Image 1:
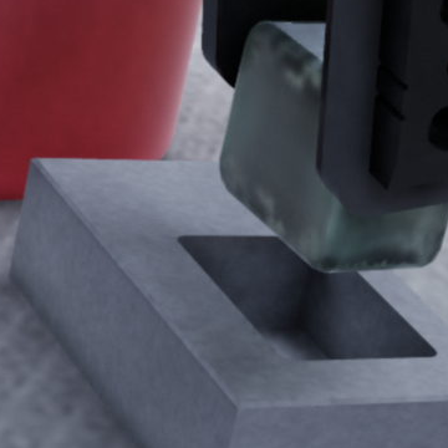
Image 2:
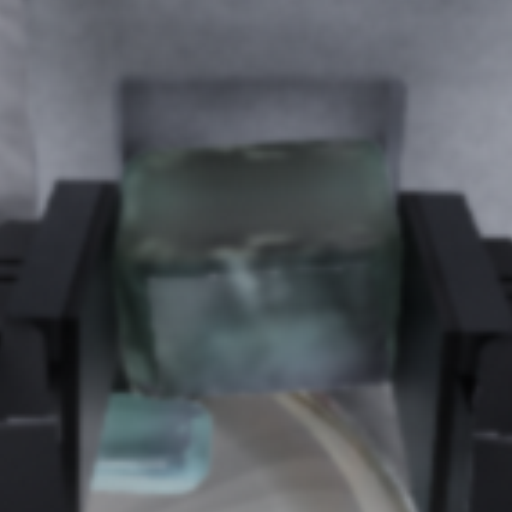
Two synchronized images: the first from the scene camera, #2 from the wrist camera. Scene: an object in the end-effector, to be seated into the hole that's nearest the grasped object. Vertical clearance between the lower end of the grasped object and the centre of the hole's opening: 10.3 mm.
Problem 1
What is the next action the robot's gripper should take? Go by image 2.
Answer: Roll the object 4.9° clockwise, as seen from its tail end. Then slide it straight in.
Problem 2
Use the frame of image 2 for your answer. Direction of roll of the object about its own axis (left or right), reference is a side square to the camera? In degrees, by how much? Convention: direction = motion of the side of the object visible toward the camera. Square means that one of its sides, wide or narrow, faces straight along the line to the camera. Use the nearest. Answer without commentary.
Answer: Left, 2.2°
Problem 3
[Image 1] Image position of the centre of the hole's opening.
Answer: (304, 294)
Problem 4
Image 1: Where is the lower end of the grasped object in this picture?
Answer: (321, 228)
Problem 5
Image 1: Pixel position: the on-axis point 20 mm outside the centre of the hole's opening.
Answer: (336, 162)
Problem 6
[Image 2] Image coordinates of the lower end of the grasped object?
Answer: (257, 203)
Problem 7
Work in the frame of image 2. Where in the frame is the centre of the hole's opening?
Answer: (258, 159)
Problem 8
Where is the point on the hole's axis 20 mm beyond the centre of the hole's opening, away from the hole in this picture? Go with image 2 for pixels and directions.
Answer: (262, 249)
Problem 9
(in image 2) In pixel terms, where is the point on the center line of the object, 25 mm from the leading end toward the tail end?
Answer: (260, 331)
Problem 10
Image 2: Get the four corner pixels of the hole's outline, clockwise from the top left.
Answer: (111, 74), (408, 77), (394, 239), (116, 237)
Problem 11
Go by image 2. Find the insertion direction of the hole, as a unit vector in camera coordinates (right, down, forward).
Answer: [-0.01, -0.47, 0.88]
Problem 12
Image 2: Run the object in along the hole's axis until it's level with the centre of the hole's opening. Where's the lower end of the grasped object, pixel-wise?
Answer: (255, 159)
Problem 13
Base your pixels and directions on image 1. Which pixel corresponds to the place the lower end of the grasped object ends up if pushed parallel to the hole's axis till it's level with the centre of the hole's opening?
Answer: (304, 295)
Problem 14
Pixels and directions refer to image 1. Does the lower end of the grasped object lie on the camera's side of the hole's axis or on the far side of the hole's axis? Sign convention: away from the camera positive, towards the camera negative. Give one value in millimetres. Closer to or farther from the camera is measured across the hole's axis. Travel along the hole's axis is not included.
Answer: 0
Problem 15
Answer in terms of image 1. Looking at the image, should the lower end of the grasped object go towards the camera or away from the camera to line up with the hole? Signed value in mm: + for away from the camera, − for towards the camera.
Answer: 0
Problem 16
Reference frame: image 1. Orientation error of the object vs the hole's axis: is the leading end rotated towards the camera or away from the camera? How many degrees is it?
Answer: Away, 0.5°
